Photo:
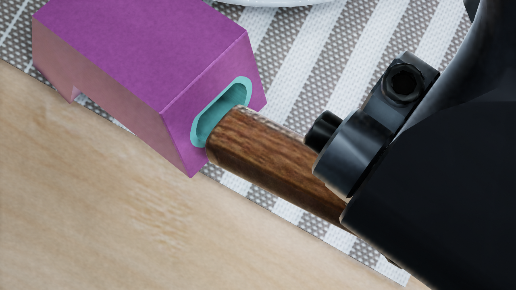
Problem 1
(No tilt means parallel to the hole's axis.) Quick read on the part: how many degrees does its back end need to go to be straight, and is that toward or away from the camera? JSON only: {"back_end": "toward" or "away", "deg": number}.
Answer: {"back_end": "away", "deg": 4.9}
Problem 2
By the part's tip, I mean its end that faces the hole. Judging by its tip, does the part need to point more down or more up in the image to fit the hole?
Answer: up
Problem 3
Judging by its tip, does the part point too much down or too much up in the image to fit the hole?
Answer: down
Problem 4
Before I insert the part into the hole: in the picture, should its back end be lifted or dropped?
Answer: Dropped
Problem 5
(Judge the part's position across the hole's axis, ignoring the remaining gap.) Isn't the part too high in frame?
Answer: No
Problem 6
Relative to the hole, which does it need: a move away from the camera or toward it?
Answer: toward
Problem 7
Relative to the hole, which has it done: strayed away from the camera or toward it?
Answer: away
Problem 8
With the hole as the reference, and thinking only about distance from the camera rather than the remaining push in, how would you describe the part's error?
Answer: Further from the camera than the target
